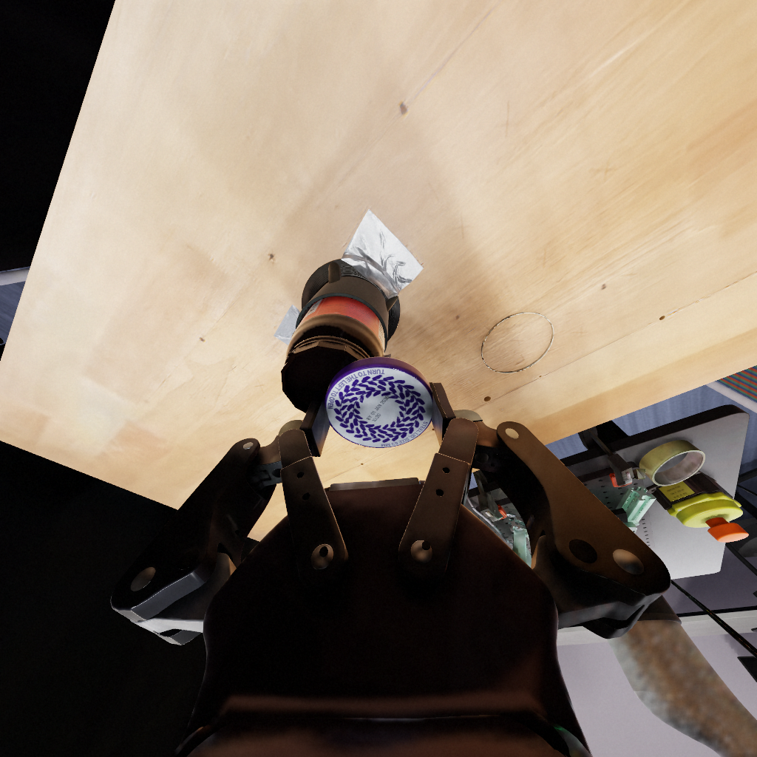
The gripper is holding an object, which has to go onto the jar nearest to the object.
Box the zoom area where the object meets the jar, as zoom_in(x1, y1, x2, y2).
zoom_in(240, 220, 590, 570)
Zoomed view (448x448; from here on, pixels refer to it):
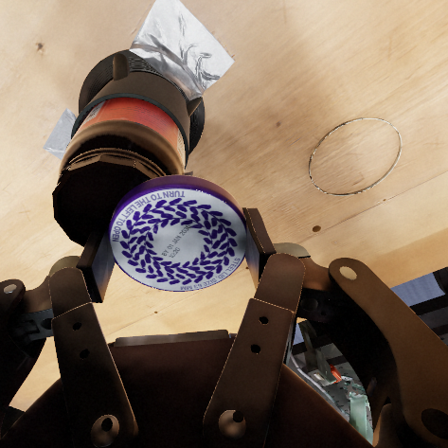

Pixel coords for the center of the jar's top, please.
[113, 215]

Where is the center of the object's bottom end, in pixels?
[178, 232]

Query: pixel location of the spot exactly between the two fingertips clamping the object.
[178, 221]

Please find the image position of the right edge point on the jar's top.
[172, 223]

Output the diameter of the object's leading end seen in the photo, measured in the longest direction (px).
135 px

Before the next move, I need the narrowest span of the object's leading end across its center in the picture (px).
104 px

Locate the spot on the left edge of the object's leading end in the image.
[111, 222]

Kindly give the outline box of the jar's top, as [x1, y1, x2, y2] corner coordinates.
[52, 161, 172, 257]

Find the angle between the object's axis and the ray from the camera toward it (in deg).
40.3°

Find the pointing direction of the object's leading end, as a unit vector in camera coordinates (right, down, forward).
[0.01, -0.57, 0.82]

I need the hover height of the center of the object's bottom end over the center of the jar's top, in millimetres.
4.9 mm

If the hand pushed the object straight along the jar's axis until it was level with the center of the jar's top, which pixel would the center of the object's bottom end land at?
[178, 225]

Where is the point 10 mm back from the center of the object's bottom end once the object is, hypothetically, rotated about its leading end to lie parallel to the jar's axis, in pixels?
[178, 246]

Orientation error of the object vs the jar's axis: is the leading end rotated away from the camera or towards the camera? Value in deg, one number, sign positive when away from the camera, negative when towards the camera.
1.2

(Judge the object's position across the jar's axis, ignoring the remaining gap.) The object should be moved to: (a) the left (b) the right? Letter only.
a
